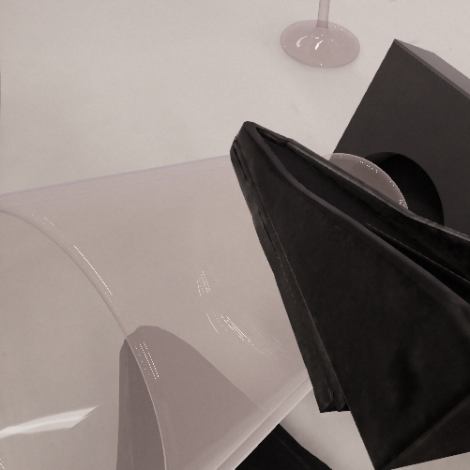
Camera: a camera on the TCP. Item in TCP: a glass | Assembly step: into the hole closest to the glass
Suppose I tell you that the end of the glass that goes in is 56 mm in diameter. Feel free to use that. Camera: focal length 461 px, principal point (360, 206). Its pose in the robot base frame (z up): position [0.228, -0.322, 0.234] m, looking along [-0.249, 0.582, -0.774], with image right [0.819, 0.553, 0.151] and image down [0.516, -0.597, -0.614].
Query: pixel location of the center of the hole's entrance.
(384, 219)
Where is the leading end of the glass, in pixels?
(345, 224)
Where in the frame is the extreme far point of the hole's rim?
(336, 226)
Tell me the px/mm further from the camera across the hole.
1.9
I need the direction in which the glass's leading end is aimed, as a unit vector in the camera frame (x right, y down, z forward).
[0.45, -0.22, 0.87]
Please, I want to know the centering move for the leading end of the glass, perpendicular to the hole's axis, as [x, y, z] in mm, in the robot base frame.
[-0.2, -0.1, -0.3]
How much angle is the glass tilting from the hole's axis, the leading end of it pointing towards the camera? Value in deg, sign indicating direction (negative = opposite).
-11
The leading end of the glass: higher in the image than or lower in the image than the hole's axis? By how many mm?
0 mm
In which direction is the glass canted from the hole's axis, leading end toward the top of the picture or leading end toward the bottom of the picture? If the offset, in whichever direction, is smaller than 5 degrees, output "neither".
Up
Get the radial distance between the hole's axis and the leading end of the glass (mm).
0 mm
